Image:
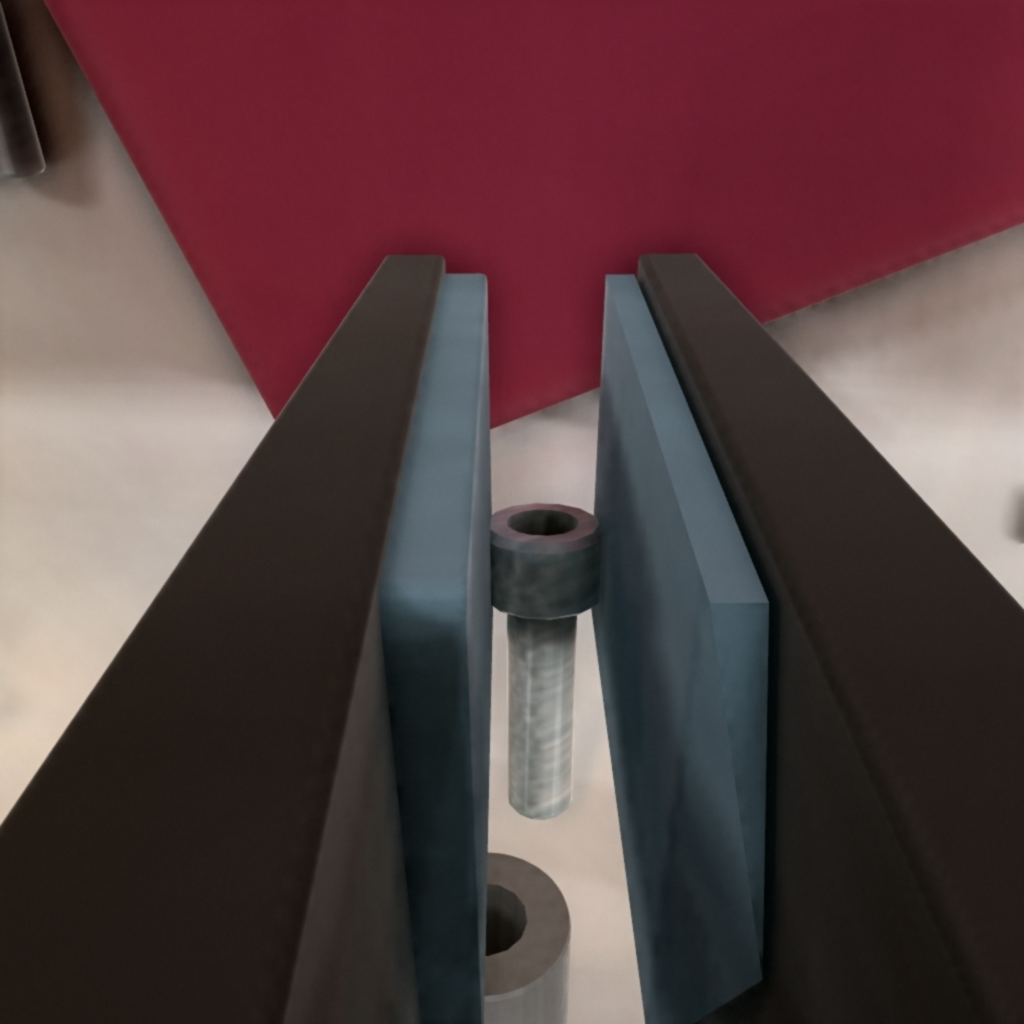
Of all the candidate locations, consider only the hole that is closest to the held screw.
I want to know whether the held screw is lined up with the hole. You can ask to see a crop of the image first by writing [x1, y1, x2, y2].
[150, 424, 750, 1024]
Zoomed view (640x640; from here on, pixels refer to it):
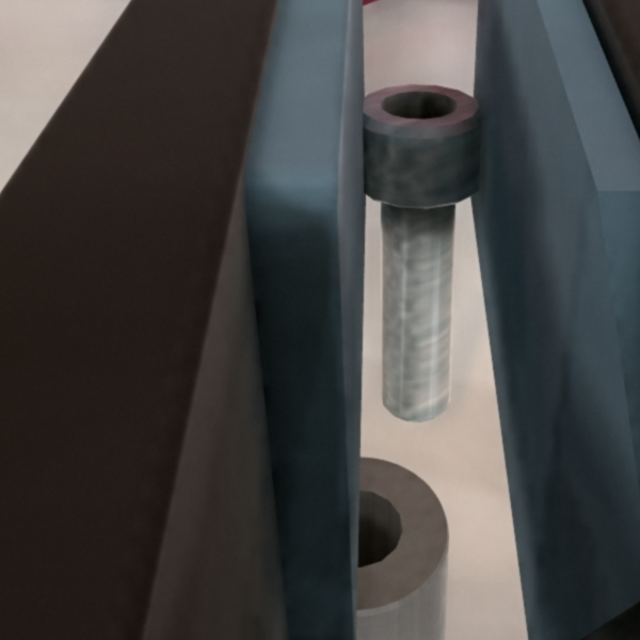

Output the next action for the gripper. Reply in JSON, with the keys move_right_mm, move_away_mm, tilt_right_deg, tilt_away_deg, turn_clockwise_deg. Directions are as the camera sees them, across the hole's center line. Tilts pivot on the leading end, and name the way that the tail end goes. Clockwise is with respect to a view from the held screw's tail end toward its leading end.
{"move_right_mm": -5.0, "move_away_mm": 0.2, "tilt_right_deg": 0, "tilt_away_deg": -5, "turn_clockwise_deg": 0}

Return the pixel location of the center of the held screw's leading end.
[415, 402]

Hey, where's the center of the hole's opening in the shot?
[356, 527]

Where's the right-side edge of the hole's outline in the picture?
[402, 527]

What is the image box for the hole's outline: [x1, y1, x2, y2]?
[310, 490, 401, 567]

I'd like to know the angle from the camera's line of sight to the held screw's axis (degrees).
52°

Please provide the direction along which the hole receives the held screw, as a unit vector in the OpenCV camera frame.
[0.00, 0.90, 0.43]

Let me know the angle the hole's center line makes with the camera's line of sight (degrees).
40°

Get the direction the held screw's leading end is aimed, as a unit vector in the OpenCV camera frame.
[0.00, 0.94, 0.35]

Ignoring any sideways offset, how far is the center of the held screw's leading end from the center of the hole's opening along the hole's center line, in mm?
14.5 mm

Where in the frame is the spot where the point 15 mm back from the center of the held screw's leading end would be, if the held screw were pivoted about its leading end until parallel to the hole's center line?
[418, 248]

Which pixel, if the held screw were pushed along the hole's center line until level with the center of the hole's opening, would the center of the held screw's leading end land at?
[413, 529]

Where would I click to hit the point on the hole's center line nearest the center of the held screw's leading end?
[353, 400]
